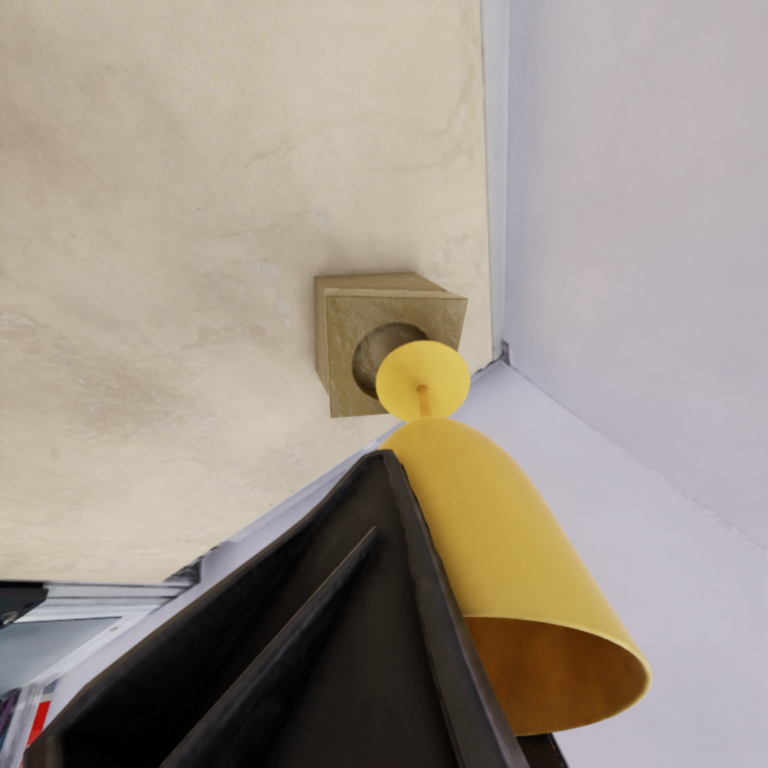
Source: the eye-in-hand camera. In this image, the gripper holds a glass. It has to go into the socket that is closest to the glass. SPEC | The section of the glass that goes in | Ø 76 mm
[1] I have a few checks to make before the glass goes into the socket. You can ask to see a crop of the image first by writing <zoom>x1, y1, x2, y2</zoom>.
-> <zoom>250, 200, 650, 600</zoom>
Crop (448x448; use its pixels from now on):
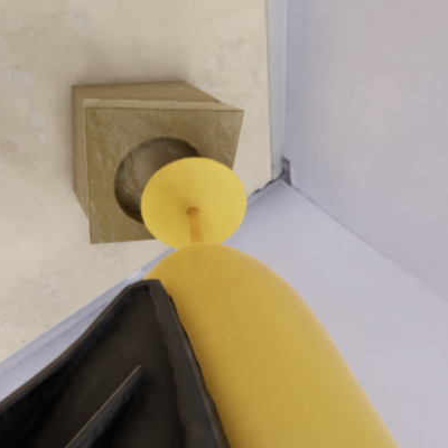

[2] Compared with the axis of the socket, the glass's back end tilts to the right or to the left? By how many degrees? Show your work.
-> Leading end at (192, 206)
50 mm back along its center line: (198, 247)
If it were straight, that would be at (221, 246)
The difference has a component of 21.9 px to the left
At about 1.63 px/mm, that's 21.9 / 1.63 = 13.4 mm
Its back end leans asin(13.4 / 50) = 16° that way, so its leading end points to the right
So: 16 deg left

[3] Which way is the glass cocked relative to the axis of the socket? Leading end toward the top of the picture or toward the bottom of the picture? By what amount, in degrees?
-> 0 deg

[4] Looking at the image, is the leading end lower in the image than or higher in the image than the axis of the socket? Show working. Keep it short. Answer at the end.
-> Leading end at (192, 206), socket at (161, 184)
Gap along the axis ≈ 38.6 mm
Pushed straight in, it lands at (177, 185)
Its miss has a component of 2.6 px toward the bottom of the picture
Scale that way ≈ 1.09 px/mm
Offset = 2.6 / 1.09 = 2.4 mm
So: lower

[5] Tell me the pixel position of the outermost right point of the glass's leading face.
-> (245, 208)

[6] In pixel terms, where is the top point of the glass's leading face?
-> (196, 156)

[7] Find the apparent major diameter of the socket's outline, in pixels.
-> 96

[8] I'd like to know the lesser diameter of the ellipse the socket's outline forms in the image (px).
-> 85

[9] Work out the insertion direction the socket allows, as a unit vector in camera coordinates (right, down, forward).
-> [-0.21, -0.46, 0.86]

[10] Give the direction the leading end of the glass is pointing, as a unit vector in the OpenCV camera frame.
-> [0.06, -0.48, 0.88]
